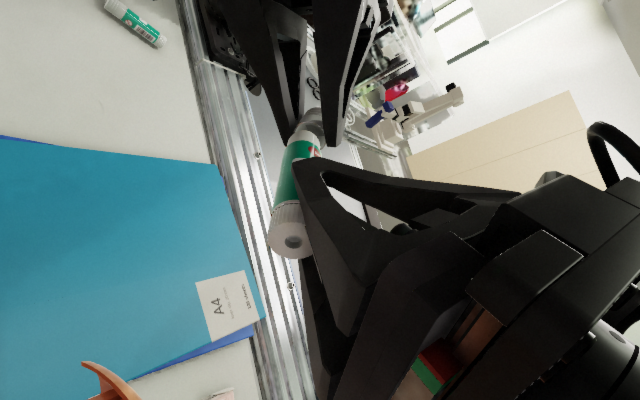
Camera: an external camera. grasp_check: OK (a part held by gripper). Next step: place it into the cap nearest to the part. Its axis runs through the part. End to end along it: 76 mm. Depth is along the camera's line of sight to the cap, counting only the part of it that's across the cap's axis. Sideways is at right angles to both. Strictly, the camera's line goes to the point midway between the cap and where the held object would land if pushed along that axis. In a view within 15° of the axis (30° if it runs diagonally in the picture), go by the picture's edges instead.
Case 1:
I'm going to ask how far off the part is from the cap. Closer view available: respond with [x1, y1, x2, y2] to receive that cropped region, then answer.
[200, 100, 330, 230]
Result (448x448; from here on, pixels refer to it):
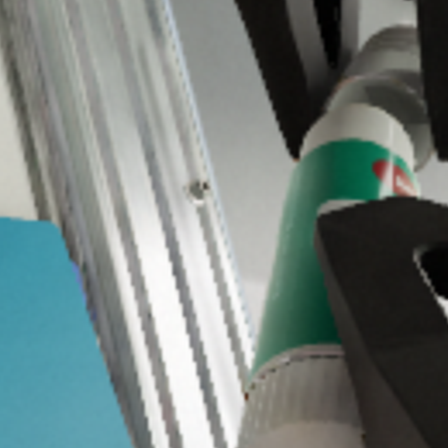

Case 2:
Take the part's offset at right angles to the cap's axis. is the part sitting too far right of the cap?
no

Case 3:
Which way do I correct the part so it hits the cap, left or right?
right

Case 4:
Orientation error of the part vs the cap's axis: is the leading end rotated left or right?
Left

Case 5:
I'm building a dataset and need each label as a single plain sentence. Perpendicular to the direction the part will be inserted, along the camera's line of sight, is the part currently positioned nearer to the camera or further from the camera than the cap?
It is positioned nearer to the camera.

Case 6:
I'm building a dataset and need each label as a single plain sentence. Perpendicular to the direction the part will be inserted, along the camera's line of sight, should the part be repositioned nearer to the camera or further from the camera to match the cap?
It should be repositioned further from the camera.

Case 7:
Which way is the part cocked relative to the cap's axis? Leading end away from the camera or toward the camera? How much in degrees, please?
9° away

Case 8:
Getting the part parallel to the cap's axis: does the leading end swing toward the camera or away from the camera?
Toward

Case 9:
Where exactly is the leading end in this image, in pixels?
(358, 147)

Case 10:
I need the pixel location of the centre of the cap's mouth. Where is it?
(379, 128)

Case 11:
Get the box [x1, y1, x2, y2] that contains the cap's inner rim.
[327, 77, 431, 176]

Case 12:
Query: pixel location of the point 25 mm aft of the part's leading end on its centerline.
(350, 231)

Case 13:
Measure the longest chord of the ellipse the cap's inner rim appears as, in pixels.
109

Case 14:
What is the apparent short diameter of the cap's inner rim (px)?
92

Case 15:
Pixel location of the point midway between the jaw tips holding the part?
(355, 286)

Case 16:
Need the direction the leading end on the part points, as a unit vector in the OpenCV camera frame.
[0.01, -0.60, 0.80]

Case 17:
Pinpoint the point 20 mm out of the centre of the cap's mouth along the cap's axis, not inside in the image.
(341, 190)

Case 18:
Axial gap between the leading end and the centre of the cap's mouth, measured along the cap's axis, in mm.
10 mm

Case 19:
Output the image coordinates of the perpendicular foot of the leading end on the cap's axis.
(361, 157)

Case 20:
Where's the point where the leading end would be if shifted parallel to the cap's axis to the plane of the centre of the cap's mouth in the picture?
(376, 118)
